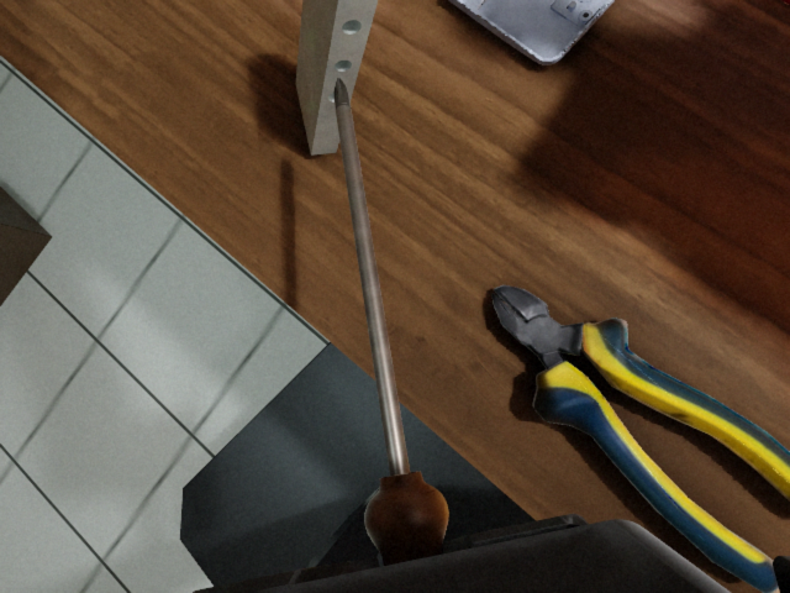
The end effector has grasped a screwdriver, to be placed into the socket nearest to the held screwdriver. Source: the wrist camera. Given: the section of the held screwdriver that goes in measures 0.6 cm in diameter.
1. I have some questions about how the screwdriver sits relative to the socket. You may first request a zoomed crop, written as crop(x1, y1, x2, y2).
crop(280, 30, 410, 160)
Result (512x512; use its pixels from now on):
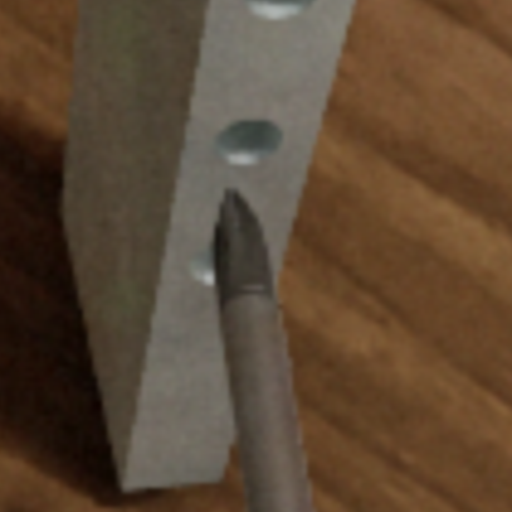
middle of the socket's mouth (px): [248, 141]
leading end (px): [230, 191]
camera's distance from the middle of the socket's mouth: 21.3 cm
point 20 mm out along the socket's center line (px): [291, 326]
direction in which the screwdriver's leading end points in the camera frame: [-0.16, -0.93, 0.32]
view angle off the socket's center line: 56 degrees
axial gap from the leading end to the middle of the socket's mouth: 6 mm
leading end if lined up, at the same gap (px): [260, 196]
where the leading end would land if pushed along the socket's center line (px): [217, 136]

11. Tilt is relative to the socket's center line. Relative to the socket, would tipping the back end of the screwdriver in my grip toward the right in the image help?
Yes

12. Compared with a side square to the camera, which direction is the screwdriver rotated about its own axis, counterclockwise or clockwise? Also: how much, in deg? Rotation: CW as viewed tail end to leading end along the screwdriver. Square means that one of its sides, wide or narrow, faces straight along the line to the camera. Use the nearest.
Unclear from this view: probably between 30 degrees clockwise and 2 degrees counterclockwise. A closer look or another angle would help.

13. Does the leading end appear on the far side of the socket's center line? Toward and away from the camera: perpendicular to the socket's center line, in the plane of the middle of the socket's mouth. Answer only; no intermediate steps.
no

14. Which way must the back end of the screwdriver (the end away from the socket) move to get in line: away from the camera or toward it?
Away from the camera
